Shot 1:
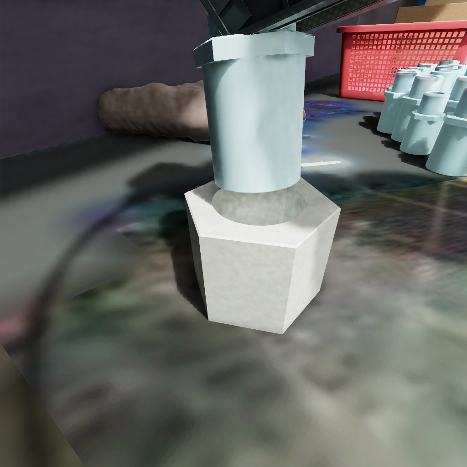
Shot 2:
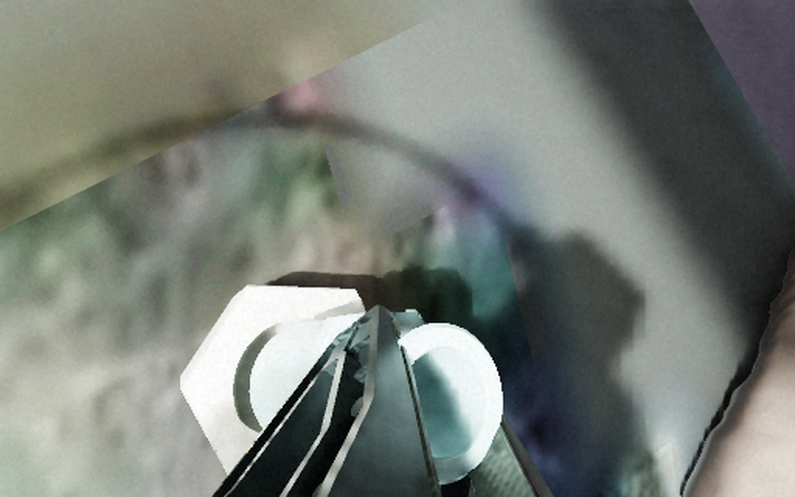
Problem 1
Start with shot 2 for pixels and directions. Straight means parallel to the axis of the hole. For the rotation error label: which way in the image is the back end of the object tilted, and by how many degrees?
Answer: Right, 8°
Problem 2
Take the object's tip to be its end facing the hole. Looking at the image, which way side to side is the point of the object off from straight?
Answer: Left
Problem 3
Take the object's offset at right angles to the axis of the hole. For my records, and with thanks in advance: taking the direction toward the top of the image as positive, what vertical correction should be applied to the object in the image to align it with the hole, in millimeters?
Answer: -0.8 mm
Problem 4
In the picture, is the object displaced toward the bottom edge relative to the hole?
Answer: No
